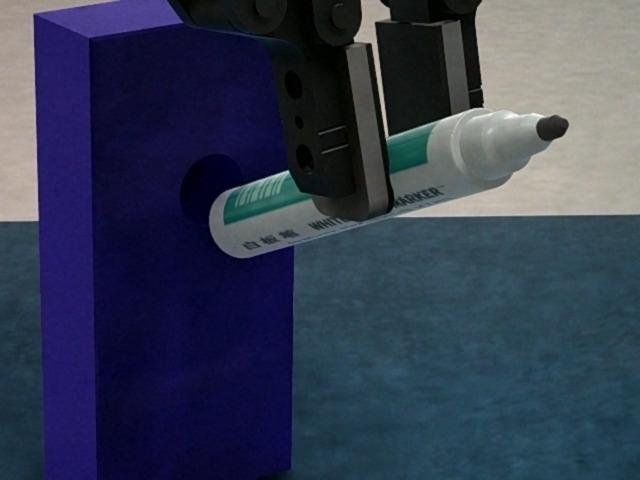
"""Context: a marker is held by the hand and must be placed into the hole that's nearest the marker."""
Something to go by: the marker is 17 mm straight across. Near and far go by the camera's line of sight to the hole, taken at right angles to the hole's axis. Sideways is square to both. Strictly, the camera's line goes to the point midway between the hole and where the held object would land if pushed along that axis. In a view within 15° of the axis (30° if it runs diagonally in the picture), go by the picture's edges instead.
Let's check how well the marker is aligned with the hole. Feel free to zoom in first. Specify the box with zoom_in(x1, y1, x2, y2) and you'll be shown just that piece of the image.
zoom_in(150, 110, 440, 400)
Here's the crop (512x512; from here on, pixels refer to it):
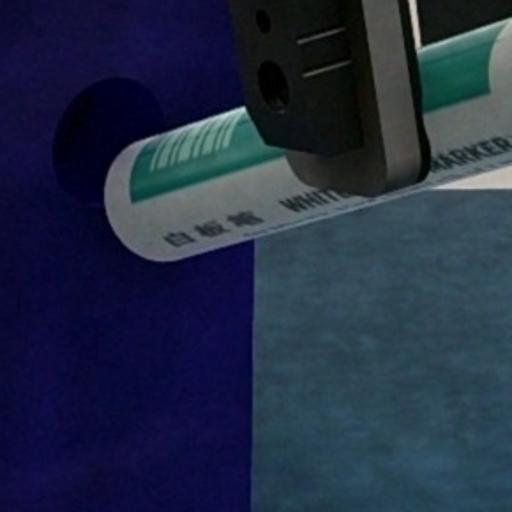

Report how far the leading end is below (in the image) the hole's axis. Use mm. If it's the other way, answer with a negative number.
+4.2

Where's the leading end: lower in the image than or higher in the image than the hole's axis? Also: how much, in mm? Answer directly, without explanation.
lower, 4.2 mm
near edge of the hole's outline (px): (60, 117)

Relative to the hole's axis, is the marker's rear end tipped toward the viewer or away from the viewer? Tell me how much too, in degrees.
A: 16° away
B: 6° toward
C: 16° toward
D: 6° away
C

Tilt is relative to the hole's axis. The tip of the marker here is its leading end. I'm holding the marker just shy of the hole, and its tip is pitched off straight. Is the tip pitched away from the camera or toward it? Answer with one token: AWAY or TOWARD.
AWAY
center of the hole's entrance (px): (109, 142)

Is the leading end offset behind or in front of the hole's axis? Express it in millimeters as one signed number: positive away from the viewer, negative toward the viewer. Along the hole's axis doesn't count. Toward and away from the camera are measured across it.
+2.7
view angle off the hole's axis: 38°
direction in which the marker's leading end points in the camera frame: [-0.51, 0.14, 0.85]
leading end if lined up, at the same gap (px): (157, 166)
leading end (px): (157, 200)

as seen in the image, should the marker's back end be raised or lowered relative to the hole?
it should be lowered.

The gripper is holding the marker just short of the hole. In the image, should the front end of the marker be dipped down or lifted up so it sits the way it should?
up
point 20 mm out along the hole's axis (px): (190, 182)
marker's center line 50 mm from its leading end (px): (348, 141)
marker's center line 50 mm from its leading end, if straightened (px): (376, 310)
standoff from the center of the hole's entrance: 12.1 mm
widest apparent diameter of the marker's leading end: 125 px
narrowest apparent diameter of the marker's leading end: 107 px
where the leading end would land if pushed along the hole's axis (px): (109, 175)
